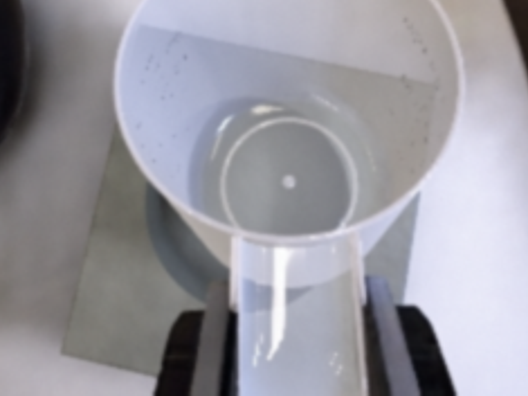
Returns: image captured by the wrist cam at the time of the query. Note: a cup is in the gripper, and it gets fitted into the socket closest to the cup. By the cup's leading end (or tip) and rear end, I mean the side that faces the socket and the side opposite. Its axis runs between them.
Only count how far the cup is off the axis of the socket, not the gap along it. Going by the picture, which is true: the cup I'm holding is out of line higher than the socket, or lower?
higher

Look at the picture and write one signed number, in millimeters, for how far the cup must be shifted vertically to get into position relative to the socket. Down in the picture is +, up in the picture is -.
+9 mm

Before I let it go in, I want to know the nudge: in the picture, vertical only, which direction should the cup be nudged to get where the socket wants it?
Down

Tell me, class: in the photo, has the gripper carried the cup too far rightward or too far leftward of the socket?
It has carried it too far rightward.

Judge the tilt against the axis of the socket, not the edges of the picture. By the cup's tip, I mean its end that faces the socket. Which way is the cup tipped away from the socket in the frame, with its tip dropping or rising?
dropping

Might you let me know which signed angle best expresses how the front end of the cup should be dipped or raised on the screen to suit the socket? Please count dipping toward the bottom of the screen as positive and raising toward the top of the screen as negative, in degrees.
-26.4°

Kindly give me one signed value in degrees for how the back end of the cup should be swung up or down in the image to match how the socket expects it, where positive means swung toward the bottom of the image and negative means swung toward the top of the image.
+26.4°
